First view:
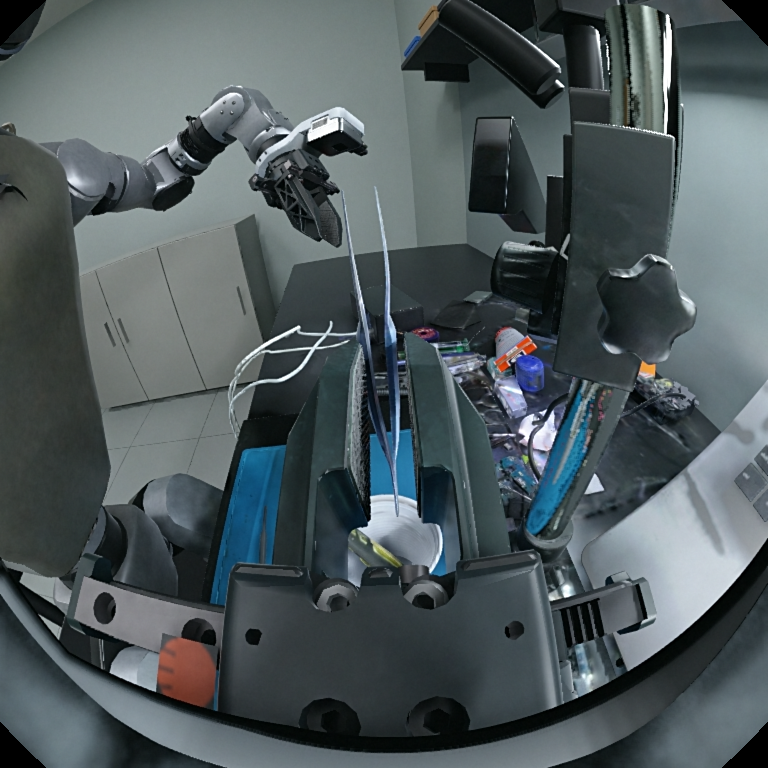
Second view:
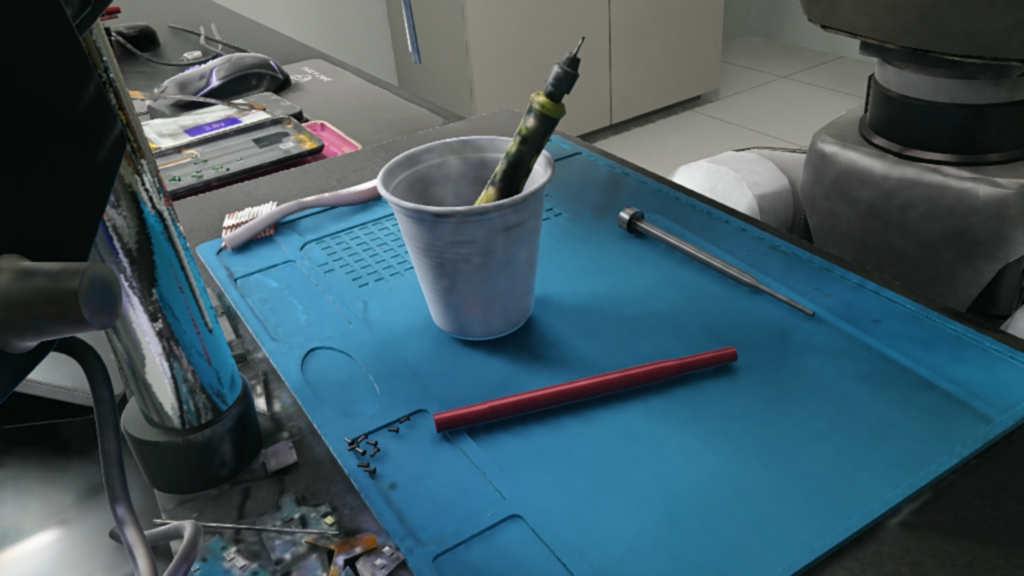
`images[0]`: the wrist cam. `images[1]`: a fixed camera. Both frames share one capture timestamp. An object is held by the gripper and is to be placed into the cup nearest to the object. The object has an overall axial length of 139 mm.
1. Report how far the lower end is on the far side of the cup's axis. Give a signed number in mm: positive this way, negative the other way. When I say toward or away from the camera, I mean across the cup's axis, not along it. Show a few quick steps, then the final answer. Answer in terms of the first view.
The first view: lower end at (397, 510), cup at (382, 540)
The second view: lower end at (416, 62), cup at (466, 169)
Let g be the gap along the axis, d the offset away from the first view's camera, and s the offset to the right in the first view
s ≈ 10.5 mm
In the first view it looks 13.0 mm out along the axis: 0.51 g + 0.86 d - 0.04 s = 13.0
In the second view it looks 40.3 mm out along the axis: 0.92 g - 0.34 d - 0.18 s = 40.3
Solving: g = 42.3 mm, d = -9.5 mm
Final answer: -9.5
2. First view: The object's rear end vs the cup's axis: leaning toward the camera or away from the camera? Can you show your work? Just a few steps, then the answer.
If it were straight, the object would be seen about 35° from end-on
It's seen about 31° from end-on
Its rear end leans 35 - 31 = 4° toward the camera, so its lower end points away from the camera
Final answer: Toward
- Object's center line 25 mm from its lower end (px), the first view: (394, 480)
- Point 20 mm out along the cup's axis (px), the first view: (378, 522)
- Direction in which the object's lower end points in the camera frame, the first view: [0.09, 0.78, 0.62]
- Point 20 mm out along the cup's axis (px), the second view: (460, 119)
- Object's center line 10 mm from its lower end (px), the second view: (411, 34)
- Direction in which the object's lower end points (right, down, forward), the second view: [0.11, 0.88, 0.47]
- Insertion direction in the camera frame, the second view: [0.08, 0.85, 0.52]
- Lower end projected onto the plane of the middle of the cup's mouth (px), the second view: (431, 169)
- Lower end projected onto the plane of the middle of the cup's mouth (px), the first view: (402, 550)
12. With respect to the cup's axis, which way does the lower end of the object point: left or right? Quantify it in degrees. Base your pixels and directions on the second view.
2° right
